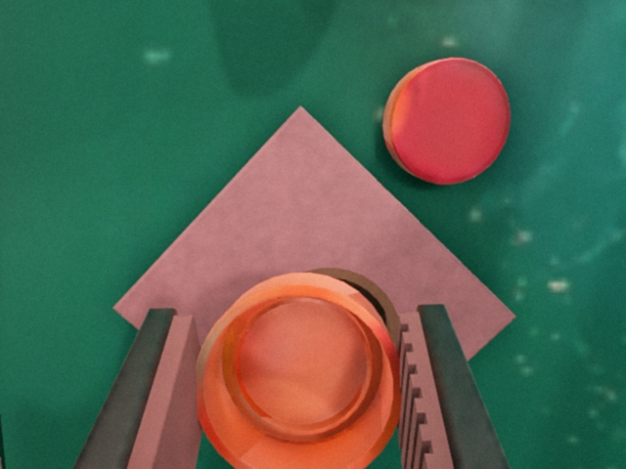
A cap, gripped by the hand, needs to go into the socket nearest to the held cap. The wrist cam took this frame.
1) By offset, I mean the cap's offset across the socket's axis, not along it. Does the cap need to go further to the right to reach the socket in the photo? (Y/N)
Y

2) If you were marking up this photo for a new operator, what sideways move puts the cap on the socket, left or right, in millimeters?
Right, 5.3 mm

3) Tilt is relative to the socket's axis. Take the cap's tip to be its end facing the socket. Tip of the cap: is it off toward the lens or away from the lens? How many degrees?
Away from the lens, 9°

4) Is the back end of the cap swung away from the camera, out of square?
No

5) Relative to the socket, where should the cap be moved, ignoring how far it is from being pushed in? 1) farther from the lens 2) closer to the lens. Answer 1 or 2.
1
